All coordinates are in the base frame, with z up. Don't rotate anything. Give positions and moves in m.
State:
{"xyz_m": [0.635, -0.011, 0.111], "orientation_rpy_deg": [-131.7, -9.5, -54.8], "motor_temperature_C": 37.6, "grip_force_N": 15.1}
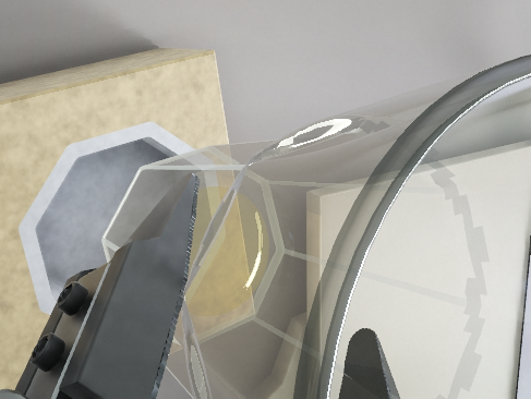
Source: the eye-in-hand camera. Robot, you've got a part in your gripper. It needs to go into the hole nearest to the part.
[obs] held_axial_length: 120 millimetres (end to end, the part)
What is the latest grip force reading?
15.1 N
